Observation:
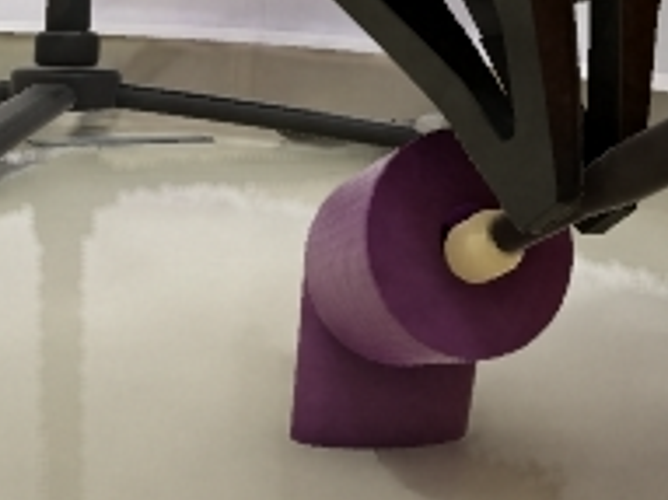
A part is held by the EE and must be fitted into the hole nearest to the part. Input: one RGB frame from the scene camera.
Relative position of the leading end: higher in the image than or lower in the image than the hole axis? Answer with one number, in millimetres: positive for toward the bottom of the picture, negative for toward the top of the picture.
+2

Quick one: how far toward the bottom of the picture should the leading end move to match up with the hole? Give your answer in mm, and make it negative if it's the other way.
-2

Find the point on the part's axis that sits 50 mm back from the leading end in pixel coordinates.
(609, 182)

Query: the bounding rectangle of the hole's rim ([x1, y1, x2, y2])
[440, 203, 508, 279]

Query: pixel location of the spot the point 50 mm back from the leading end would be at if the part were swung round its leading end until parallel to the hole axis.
(604, 214)

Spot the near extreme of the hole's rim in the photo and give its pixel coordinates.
(441, 251)

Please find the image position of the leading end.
(469, 254)

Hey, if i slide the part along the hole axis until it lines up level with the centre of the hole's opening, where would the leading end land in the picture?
(468, 254)

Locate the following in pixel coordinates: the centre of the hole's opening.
(474, 241)

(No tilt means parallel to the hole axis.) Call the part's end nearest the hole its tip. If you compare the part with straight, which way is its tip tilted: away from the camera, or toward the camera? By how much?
Toward the camera, 4 degrees

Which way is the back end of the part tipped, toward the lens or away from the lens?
Away from the lens

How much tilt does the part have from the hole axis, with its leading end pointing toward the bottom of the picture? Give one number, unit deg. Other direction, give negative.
+5

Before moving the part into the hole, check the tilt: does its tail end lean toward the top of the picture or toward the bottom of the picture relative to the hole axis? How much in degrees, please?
up, 5 degrees

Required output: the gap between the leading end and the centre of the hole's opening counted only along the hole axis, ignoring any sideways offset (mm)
0 mm

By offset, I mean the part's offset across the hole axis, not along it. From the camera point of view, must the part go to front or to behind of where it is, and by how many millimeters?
To behind, 2 mm

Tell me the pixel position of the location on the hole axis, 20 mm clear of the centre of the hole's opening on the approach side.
(521, 226)
